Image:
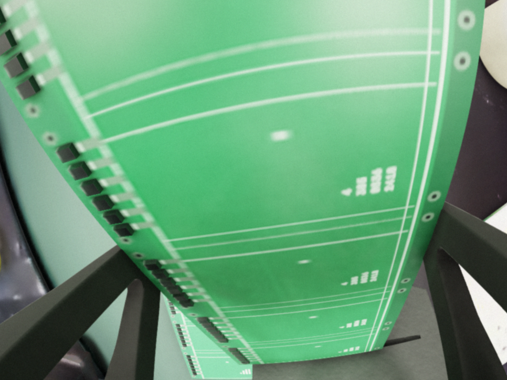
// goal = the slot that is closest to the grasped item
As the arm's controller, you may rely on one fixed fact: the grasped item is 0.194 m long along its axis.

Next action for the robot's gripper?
Tilt the grasped item's tail end 9 degrees away from the viewer, pivoting on its leading end. Move the grasped item 2.2 cm to the right and 0.5 cm away from the viewer. Then push it straight in.

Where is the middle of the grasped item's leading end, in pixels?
(310, 358)

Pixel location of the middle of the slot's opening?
(350, 348)

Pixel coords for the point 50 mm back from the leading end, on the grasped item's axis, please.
(301, 328)

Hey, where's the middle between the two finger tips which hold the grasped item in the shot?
(282, 229)

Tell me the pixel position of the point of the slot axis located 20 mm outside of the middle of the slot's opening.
(351, 332)

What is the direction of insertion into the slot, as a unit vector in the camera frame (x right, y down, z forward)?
[0.17, 0.74, 0.65]

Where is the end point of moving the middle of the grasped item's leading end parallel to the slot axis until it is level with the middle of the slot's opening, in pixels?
(310, 359)

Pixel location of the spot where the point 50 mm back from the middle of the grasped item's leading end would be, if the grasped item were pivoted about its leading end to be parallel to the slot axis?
(301, 312)

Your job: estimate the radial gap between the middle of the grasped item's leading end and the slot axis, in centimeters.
2.3 cm
